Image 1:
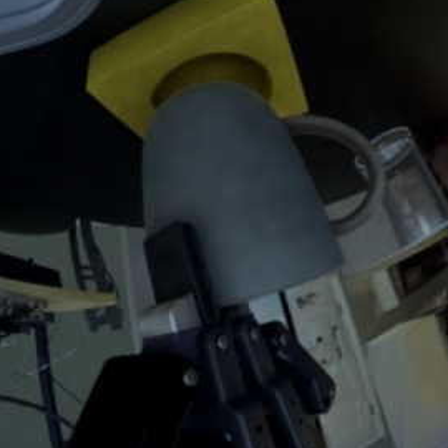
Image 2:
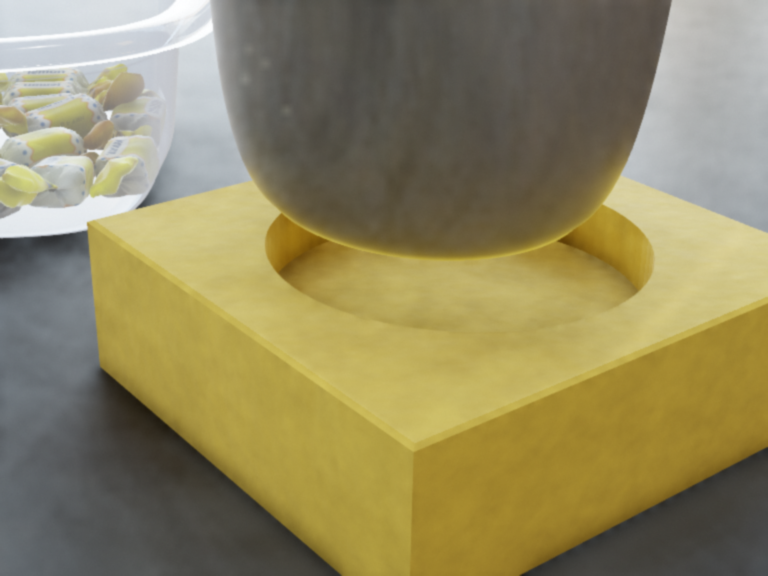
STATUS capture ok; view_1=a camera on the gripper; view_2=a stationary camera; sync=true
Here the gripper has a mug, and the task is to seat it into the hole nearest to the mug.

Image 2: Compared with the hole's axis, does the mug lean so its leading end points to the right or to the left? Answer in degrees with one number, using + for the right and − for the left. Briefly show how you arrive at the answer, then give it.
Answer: Leading end at (426, 190)
30 mm back along its center line: (436, 45)
If it were straight, that would be at (430, 43)
The difference has a component of 5.5 px to the right
At about 5.26 px/mm, that's 5.5 / 5.26 = 1.0 mm
Its back end leans asin(1.0 / 30) = 2° that way, so its leading end points to the left
Answer: -2
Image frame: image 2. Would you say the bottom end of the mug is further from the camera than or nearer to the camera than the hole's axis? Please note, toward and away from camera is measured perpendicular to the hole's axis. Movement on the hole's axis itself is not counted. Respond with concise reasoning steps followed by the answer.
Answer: Image 2: leading end at (426, 190), hole at (458, 241)
Image 1: leading end at (206, 117), hole at (213, 102)
Let g be the gap along the axis, d the offset away from image 2's camera, and s the offset to the right in image 2
s ≈ -6.9 mm
In image 2 it looks 10.1 mm out along the axis: 0.92 g + 0.4 d + 0.01 s = 10.1
In image 1 it looks 7.6 mm out along the axis: 0.75 g - 0.58 d + 0.31 s = 7.6
Solving: g = 11.7 mm, d = -1.6 mm
Answer: nearer
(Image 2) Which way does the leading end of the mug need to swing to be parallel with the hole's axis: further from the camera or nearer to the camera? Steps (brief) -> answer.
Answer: If it were straight, the mug would be seen about 68° from end-on
It's seen about 66° from end-on
Its back end leans 68 - 66 = 2° nearer to the camera, so its leading end points further from the camera
Answer: nearer
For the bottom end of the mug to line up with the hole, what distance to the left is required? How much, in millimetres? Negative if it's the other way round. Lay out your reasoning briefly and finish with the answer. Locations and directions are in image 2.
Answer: Leading end at (426, 190), hole at (458, 241)
Gap along the axis ≈ 11.7 mm
Pushed straight in, it lands at (424, 243)
Its miss has a component of 33.6 px to the left
Scale that way ≈ 4.88 px/mm
Offset = 33.6 / 4.88 = 6.9 mm
Answer: -6.9
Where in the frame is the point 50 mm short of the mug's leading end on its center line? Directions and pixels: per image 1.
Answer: (227, 193)
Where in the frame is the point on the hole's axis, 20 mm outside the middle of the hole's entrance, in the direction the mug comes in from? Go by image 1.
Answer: (220, 127)
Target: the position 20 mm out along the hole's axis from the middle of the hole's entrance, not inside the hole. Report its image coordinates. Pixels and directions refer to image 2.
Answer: (462, 149)
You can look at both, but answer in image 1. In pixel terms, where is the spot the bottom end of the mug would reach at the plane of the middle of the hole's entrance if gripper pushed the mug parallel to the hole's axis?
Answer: (202, 103)
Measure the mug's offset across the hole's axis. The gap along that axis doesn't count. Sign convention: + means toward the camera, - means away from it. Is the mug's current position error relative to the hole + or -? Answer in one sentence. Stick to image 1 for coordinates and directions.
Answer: The error is +.
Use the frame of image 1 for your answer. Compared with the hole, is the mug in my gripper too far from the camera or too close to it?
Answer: It's too close to the camera.
